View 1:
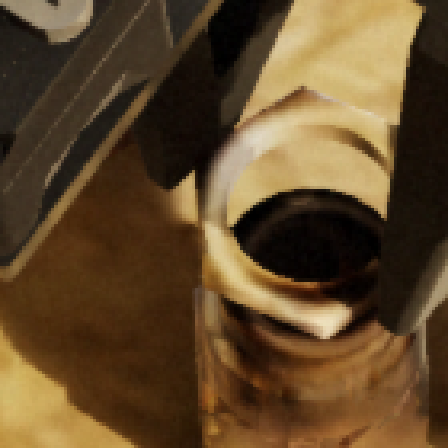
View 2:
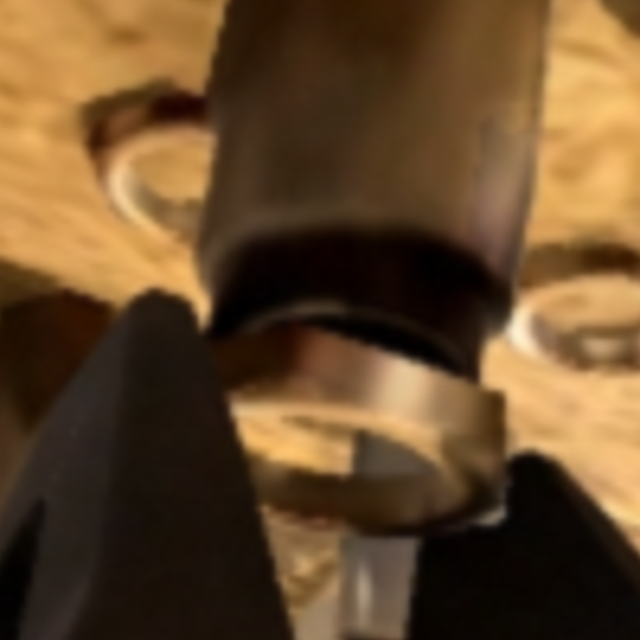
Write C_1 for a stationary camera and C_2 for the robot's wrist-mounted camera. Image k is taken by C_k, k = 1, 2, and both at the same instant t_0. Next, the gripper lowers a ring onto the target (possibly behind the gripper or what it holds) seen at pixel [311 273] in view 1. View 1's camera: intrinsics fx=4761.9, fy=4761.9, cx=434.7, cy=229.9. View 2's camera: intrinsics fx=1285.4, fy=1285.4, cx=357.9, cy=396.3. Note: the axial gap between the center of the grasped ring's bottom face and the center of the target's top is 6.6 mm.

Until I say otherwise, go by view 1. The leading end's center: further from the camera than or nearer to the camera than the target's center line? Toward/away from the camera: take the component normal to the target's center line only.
Further
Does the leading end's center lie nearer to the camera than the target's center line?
No
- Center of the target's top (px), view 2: (341, 365)
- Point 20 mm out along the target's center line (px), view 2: (298, 620)
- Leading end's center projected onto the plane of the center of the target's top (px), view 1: (313, 242)
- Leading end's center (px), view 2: (328, 422)
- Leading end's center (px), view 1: (313, 217)
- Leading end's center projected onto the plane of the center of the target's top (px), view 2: (341, 341)
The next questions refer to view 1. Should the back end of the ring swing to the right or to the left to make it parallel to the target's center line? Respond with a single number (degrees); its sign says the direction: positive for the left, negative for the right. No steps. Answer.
-1
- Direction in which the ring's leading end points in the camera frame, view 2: [0.15, -0.89, 0.42]
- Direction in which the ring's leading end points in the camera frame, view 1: [-0.01, 0.41, 0.91]
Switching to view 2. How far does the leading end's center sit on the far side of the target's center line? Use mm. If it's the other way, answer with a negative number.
-3.8
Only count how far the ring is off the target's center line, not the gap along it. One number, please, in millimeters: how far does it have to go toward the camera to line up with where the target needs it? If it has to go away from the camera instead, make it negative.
-3.8 mm
